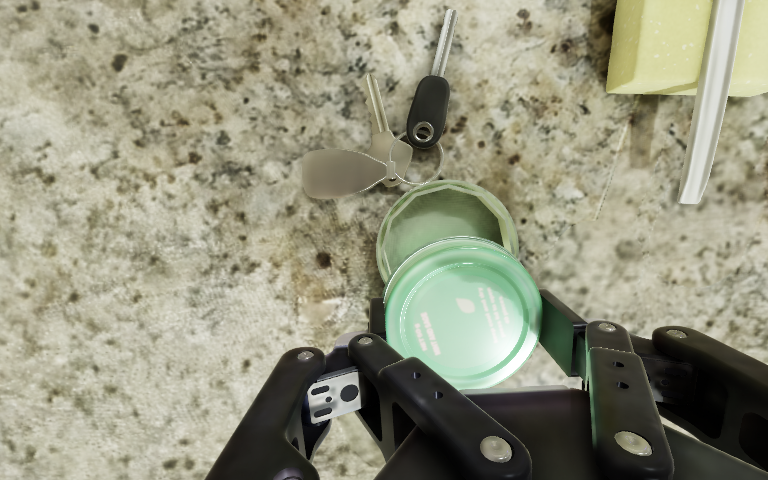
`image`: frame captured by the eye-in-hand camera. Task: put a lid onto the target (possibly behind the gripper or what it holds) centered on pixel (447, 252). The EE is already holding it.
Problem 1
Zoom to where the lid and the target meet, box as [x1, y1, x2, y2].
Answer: [300, 100, 650, 450]
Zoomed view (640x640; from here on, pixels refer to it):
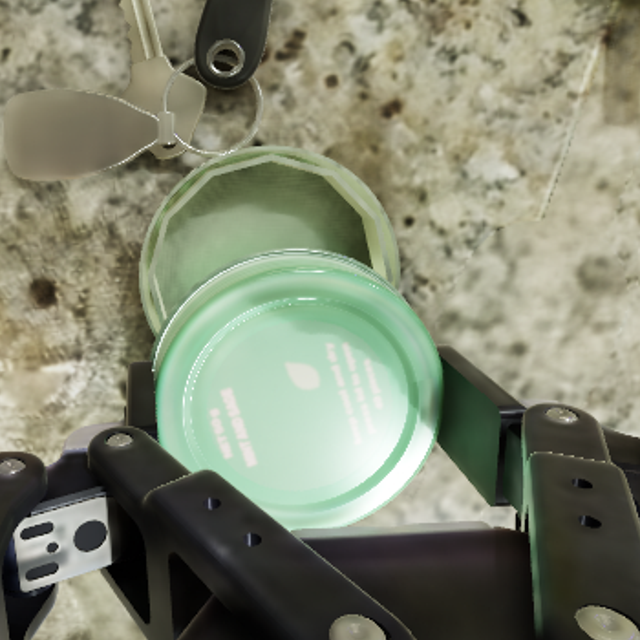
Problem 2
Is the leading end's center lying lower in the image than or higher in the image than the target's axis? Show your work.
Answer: Leading end at (287, 383), target at (270, 278)
Gap along the axis ≈ 3.8 mm
Pushed straight on, it lands at (284, 378)
Its miss has a component of 100.7 px down in the image
Scale that way ≈ 3.72 px/mm
Offset = 100.7 / 3.72 = 27.1 mm
Final answer: Lower
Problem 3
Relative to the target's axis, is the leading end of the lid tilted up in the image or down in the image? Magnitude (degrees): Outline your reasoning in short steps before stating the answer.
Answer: Leading end at (287, 383)
10 mm back along its center line: (295, 401)
If it were straight, that would be at (294, 398)
The difference has a component of 3.1 px down in the image
At about 3.94 px/mm, that's 3.1 / 3.94 = 0.8 mm
Its tail end leans asin(0.8 / 10) = 5° that way, so its leading end points up in the image
Final answer: Up, 5°
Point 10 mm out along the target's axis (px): (276, 285)
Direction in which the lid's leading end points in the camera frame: [-0.01, -0.23, 0.97]
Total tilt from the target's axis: 5°
